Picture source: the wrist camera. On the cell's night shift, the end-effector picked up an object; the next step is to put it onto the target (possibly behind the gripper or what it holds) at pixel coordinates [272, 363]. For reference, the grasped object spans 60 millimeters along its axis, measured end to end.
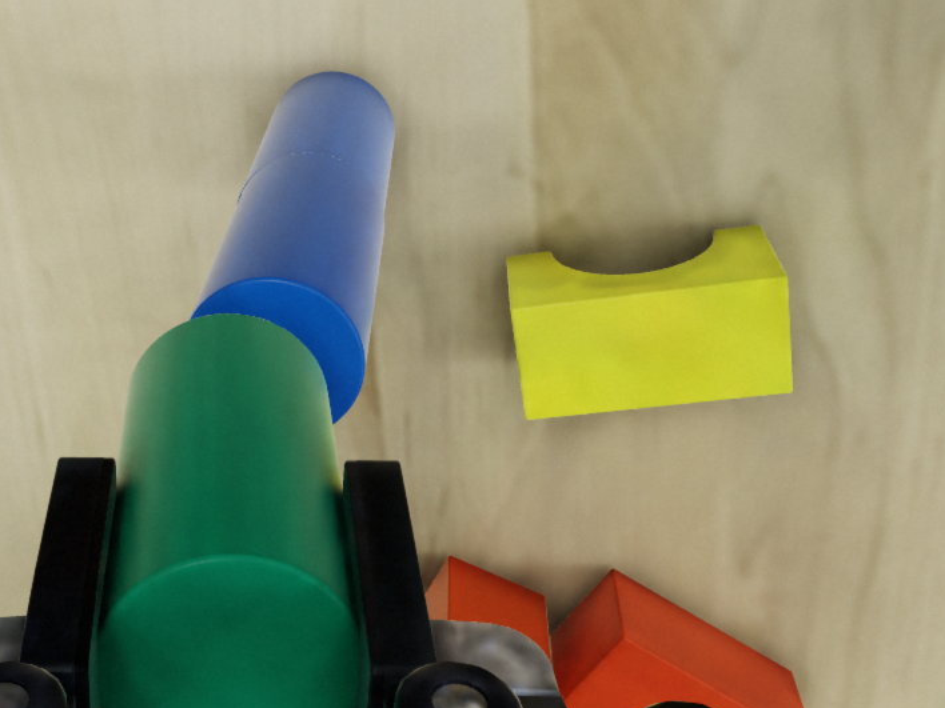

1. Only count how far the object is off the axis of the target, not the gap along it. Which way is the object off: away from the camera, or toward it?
toward
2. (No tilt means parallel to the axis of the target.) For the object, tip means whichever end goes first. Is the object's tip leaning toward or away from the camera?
It's leaning away from the camera.
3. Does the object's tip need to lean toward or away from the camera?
It needs to lean toward the camera.
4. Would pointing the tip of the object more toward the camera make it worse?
No
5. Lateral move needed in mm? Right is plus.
4.8 mm
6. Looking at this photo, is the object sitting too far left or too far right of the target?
It's sitting too far left.
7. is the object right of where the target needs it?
no
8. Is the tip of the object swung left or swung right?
It's swung left.
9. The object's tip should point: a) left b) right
b
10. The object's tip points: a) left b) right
a
